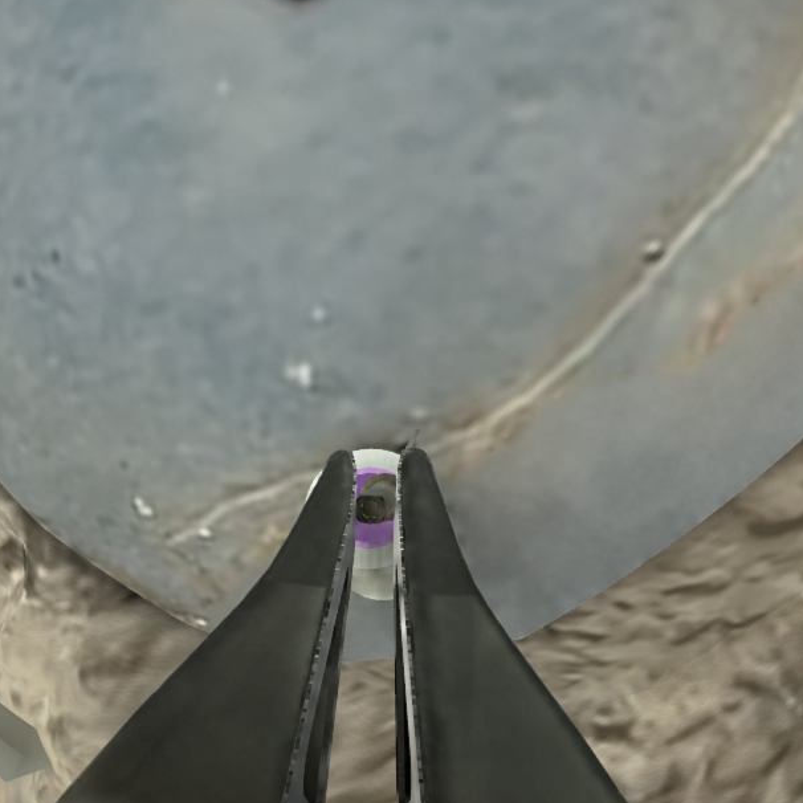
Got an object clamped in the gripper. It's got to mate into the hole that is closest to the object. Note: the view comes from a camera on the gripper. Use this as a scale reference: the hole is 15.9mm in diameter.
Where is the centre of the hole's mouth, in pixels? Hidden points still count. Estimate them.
(369, 507)
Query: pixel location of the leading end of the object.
(385, 496)
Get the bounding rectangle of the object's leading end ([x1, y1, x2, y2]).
[362, 472, 409, 519]
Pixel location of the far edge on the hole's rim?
(360, 474)
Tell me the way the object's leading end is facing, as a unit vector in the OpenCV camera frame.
[0.07, 0.24, 0.97]
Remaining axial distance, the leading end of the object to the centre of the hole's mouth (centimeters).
0.24 cm
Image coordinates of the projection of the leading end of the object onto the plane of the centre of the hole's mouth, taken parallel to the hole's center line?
(386, 500)
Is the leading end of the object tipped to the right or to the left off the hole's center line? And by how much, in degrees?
Right, 9°
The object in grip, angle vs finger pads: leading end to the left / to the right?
Right
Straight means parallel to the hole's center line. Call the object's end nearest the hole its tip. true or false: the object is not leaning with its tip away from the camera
false
